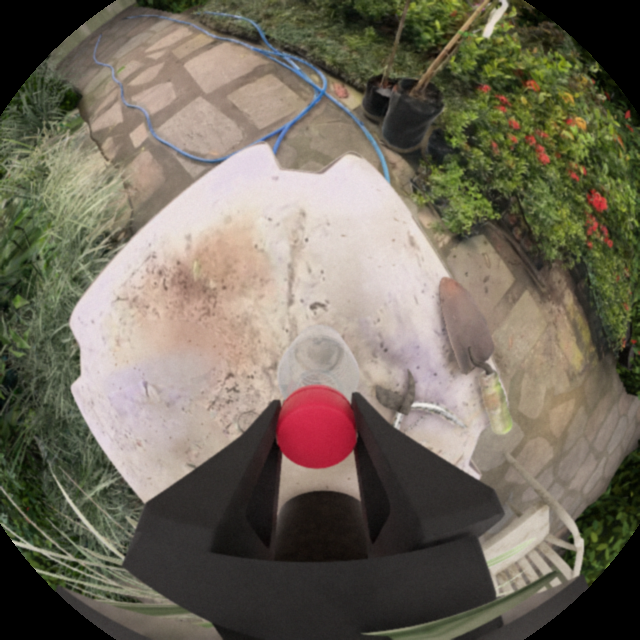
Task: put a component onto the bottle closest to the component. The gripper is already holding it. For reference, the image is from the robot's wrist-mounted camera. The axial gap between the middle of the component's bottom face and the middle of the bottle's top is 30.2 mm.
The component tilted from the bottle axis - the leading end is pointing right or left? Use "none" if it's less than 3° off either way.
none
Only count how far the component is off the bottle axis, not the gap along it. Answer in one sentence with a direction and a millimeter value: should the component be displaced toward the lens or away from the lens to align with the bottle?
It should be displaced 5.3 mm away from the lens.
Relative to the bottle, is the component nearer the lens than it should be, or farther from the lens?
Nearer
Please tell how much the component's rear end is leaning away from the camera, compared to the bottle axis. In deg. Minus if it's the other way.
5
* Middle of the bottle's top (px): (317, 403)
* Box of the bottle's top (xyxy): [294, 382, 339, 423]
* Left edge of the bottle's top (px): (294, 402)
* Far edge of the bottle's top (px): (316, 424)
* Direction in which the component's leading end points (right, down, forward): [-0.01, -0.13, 0.99]
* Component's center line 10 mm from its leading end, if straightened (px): (316, 427)
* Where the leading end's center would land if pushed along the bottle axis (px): (317, 395)
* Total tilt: 5°
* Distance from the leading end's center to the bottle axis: 5.3 mm
